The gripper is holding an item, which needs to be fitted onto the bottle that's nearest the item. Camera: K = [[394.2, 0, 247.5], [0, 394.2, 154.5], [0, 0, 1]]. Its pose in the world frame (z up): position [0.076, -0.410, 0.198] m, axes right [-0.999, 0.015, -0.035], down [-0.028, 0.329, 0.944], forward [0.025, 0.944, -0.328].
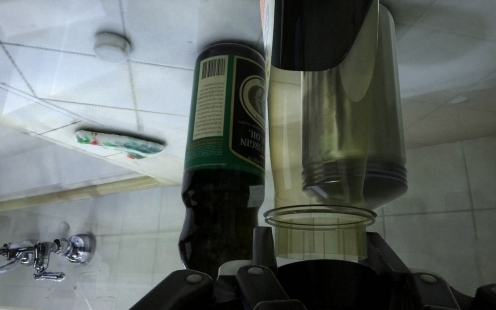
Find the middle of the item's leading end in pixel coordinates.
[320, 279]
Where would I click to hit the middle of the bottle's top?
[319, 257]
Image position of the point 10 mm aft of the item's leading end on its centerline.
[322, 306]
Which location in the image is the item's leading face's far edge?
[321, 295]
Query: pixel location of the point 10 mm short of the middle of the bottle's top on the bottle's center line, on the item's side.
[320, 285]
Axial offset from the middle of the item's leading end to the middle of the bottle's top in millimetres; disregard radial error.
7.9 mm
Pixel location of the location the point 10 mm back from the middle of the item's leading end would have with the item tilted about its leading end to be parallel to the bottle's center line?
[321, 307]
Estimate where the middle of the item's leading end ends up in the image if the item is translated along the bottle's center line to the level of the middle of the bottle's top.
[320, 257]
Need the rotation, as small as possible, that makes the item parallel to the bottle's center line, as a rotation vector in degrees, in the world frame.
[-17, 0, 0]
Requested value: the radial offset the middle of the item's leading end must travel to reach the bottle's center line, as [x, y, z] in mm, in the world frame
[0.2, 0.4, 0.0]
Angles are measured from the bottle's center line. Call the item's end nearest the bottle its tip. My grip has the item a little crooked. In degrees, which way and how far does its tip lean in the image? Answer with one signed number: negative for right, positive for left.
3°
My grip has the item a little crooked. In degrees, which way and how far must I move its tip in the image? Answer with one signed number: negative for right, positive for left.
-3°
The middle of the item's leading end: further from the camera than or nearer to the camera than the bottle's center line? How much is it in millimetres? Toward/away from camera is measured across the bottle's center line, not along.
Unclear from this view: probably between 13.0 mm nearer and 6.0 mm further. I'd look again from closer, or from another side.
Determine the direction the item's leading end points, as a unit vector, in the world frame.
[0.00, 0.29, -0.96]
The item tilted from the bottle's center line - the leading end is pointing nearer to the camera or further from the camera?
further
